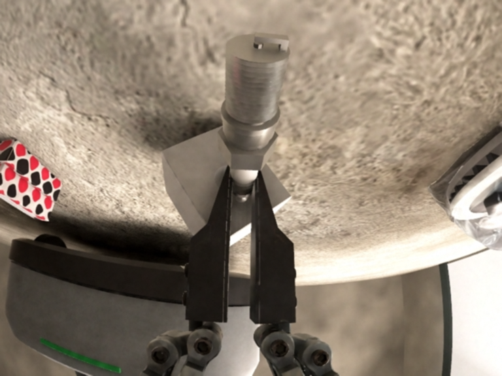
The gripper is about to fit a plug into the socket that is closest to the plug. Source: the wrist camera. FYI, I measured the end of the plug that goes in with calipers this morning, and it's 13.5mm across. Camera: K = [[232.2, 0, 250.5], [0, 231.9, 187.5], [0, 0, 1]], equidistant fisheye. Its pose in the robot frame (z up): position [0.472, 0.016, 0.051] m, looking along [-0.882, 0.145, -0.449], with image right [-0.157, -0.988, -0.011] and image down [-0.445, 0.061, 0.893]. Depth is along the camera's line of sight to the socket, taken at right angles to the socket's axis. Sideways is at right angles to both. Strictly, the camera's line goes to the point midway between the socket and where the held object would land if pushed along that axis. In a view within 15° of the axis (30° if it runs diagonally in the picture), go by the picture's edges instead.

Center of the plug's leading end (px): [241, 197]
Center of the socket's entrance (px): [229, 178]
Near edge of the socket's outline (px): [223, 190]
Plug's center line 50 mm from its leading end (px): [249, 119]
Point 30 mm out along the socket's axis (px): [244, 141]
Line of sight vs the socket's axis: 30°
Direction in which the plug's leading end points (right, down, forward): [-0.08, 0.47, 0.88]
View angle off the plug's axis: 26°
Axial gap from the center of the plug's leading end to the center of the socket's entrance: 2.9 mm
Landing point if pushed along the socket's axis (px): [239, 199]

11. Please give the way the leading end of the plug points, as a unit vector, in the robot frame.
[-0.97, 0.24, 0.02]

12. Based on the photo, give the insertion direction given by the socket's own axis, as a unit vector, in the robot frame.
[-0.91, 0.41, 0.00]

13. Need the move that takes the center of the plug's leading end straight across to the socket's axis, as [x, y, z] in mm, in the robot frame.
[2.3, 5.0, -10.5]

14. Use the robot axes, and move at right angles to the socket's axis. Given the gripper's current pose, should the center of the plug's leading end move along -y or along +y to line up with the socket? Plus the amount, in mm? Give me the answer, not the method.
+y, 5.0 mm

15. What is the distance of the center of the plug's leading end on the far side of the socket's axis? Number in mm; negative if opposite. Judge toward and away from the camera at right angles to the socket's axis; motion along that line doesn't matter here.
-7.9
